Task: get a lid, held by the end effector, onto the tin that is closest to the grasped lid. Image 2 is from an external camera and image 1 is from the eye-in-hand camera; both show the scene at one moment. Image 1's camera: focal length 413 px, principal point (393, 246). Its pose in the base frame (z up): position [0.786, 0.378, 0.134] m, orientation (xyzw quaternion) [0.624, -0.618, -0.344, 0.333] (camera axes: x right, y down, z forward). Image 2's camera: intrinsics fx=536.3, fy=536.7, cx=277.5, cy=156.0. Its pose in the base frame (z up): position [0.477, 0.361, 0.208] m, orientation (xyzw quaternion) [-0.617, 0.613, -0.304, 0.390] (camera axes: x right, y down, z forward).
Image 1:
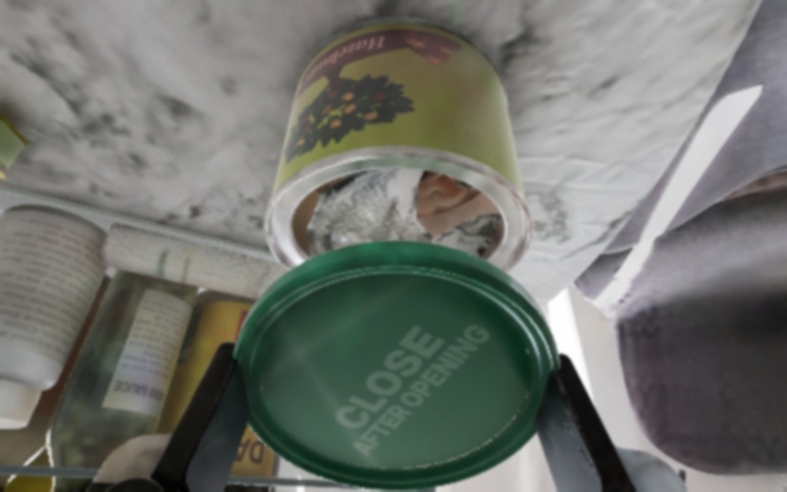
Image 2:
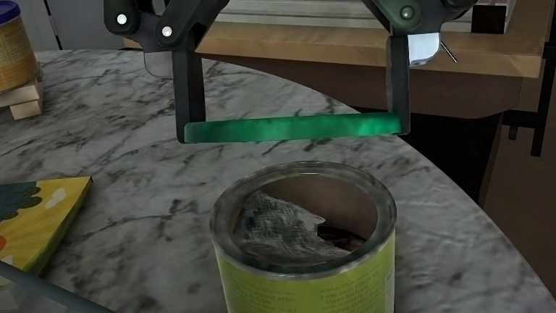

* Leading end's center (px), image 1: (395, 376)
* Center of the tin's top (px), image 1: (397, 248)
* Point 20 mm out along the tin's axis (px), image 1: (396, 304)
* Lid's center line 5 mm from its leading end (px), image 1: (395, 391)
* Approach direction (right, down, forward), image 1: [0.02, -0.84, 0.54]
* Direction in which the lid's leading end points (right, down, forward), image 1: [0.00, -0.50, 0.87]
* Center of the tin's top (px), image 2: (301, 209)
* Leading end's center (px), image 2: (292, 136)
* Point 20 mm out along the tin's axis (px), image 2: (297, 172)
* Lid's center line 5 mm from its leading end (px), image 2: (292, 124)
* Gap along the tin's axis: 40.2 mm
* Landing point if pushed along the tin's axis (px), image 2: (300, 214)
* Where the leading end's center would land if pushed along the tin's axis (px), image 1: (397, 254)

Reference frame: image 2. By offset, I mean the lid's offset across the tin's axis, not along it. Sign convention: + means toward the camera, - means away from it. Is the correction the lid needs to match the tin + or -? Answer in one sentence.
The correction is -.

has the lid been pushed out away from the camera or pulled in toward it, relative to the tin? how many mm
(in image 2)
pulled in toward the camera, 3.9 mm

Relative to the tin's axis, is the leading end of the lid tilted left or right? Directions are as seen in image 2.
Left

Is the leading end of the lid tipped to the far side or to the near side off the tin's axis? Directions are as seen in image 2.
Near side
